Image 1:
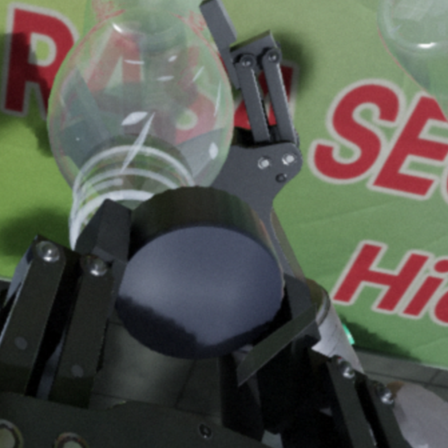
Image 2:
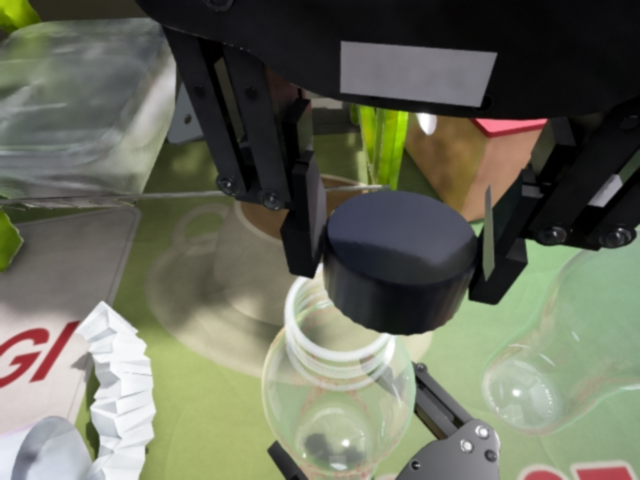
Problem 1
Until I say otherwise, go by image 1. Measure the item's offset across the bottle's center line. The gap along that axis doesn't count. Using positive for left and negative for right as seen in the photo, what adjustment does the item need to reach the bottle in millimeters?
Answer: +15.9 mm
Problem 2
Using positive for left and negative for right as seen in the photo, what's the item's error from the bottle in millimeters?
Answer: -15.9 mm
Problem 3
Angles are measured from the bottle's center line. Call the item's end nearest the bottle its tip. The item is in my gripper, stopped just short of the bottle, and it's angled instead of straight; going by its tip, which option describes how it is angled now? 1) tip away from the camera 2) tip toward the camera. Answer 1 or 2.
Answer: 1
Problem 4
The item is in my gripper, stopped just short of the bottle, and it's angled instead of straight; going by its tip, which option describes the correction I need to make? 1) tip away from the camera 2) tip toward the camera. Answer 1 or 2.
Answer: 2
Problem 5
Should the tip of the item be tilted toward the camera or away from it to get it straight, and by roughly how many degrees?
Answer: Toward the camera, 8°
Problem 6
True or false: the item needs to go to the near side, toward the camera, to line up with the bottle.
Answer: False
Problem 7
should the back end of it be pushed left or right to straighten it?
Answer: left
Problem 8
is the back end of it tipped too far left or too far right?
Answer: right
